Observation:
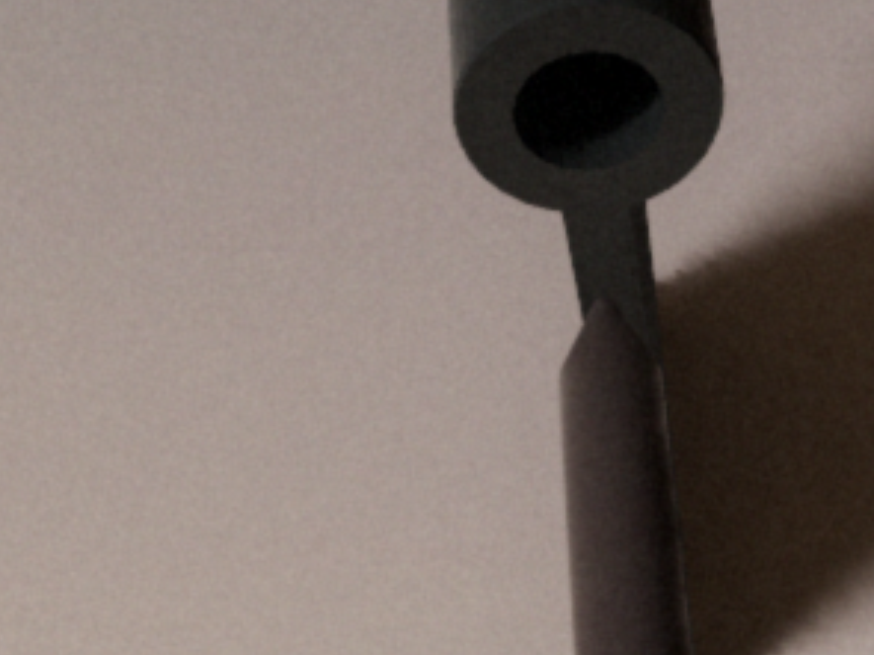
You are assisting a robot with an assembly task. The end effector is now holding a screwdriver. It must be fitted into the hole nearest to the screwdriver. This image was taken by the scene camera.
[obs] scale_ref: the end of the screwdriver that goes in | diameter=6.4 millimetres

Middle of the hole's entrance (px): (589, 112)
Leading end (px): (604, 308)
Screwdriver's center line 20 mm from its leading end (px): (620, 500)
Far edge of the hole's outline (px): (594, 170)
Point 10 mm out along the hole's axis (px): (598, 209)
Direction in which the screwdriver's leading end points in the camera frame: [-0.01, -0.57, 0.82]
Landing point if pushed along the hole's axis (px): (589, 159)

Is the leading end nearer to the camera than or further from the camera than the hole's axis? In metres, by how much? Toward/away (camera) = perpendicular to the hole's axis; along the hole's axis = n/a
0.0041 m further

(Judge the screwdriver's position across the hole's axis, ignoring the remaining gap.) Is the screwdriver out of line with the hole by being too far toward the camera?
No

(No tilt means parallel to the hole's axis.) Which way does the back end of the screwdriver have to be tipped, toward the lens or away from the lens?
Away from the lens

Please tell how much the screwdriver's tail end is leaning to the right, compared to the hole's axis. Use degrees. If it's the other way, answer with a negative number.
0

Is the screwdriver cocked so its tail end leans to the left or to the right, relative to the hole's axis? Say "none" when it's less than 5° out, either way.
none
